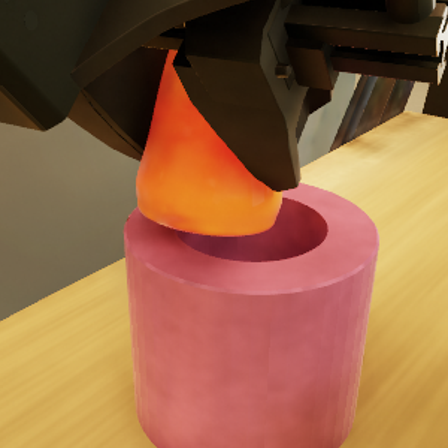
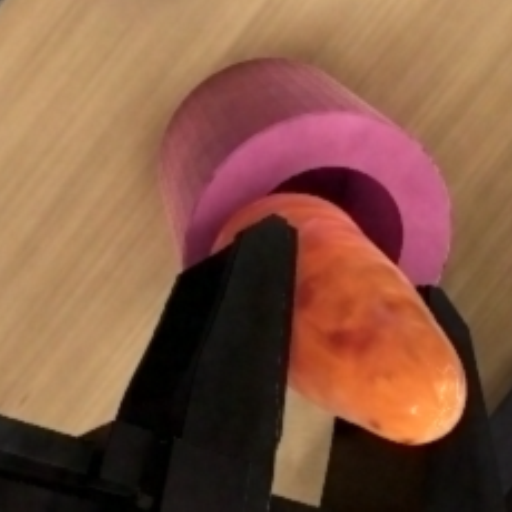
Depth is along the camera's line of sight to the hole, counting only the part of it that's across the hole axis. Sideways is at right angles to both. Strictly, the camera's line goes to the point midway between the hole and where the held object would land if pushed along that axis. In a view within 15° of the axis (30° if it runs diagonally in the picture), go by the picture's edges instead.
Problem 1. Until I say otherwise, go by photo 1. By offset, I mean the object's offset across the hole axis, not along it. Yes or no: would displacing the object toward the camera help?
No
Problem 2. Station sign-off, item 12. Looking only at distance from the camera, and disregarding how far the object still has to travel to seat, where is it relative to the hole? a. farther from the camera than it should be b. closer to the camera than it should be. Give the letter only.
b
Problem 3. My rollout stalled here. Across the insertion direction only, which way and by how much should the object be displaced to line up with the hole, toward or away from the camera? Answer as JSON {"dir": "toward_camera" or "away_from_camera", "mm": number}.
{"dir": "away_from_camera", "mm": 2.3}
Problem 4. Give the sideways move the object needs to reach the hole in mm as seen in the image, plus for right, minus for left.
+10.4 mm
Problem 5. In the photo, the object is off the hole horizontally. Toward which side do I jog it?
The right side
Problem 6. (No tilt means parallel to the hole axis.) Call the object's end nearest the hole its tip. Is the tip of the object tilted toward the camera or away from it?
toward
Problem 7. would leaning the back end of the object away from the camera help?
no
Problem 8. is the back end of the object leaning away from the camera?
yes
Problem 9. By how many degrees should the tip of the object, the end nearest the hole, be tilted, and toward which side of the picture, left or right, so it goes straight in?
6° to the right
